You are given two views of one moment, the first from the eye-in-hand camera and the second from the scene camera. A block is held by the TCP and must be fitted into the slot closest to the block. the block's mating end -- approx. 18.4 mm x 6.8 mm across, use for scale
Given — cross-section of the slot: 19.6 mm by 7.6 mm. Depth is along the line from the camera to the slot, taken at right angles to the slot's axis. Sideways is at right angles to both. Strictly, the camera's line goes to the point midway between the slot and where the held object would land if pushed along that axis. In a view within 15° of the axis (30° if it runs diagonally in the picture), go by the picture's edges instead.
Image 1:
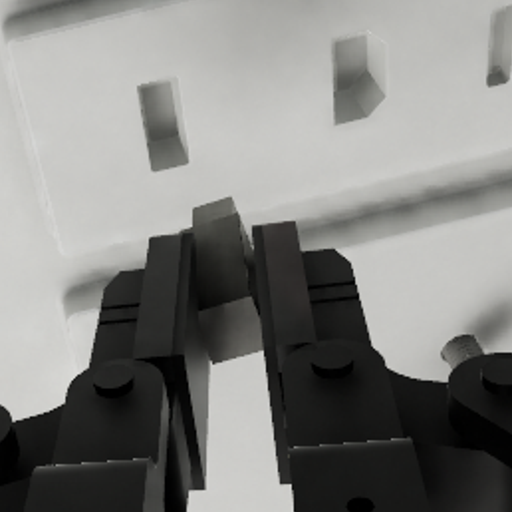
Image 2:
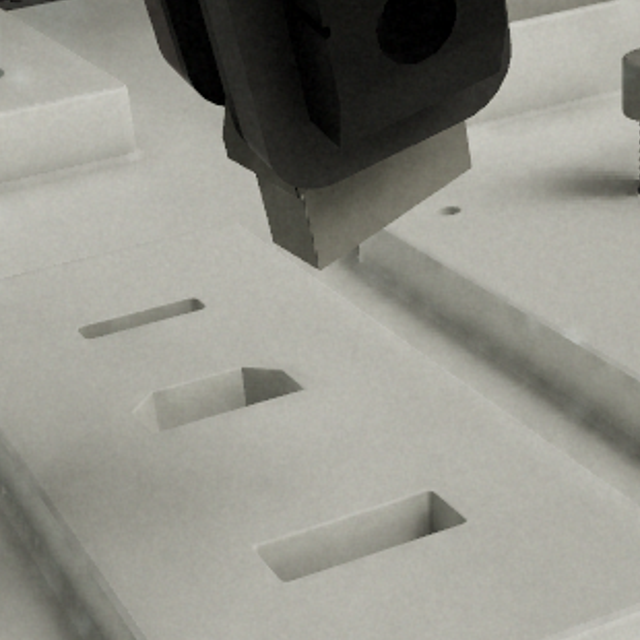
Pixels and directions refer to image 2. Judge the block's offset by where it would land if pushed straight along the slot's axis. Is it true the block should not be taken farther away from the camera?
Yes

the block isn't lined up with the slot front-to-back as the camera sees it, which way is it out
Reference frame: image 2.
back, away from the camera

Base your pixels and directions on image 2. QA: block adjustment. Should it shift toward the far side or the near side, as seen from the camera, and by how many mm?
Near side, 6 mm

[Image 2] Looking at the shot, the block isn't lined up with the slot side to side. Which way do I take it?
Left

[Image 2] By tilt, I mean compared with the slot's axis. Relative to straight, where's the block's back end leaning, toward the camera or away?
It's leaning toward the camera.

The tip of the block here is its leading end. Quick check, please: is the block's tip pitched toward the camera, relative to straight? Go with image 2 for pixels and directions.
No

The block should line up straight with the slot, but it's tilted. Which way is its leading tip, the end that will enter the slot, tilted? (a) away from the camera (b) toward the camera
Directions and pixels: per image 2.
a

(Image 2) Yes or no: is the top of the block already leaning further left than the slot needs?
yes

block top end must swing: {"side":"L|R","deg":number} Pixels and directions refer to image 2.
{"side":"R","deg":6}

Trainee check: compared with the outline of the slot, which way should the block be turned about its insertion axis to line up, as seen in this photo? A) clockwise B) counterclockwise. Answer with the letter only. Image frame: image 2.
A

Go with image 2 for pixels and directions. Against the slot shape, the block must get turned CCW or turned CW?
CW

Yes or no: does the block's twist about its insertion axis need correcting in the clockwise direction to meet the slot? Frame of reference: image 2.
Yes
